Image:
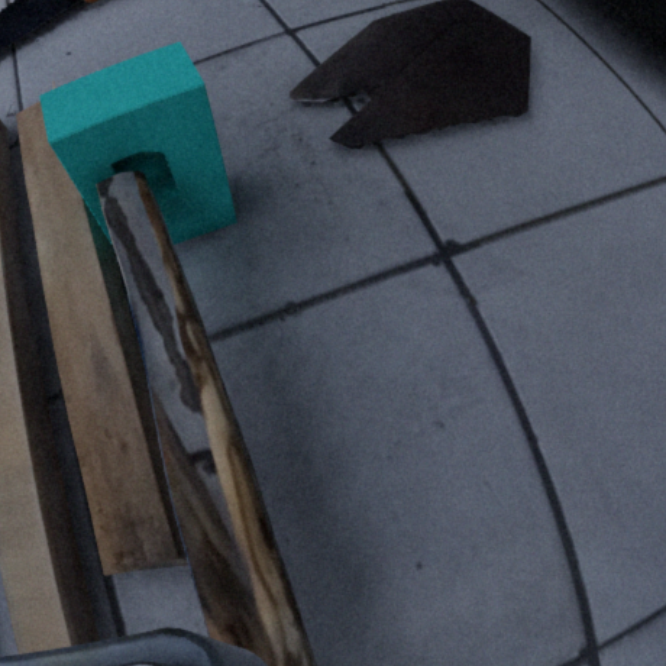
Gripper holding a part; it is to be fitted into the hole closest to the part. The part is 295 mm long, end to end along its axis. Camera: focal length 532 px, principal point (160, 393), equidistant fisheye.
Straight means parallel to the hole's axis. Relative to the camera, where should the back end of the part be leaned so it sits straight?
Toward the camera
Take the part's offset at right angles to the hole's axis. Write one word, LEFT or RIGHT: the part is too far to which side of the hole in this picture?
LEFT
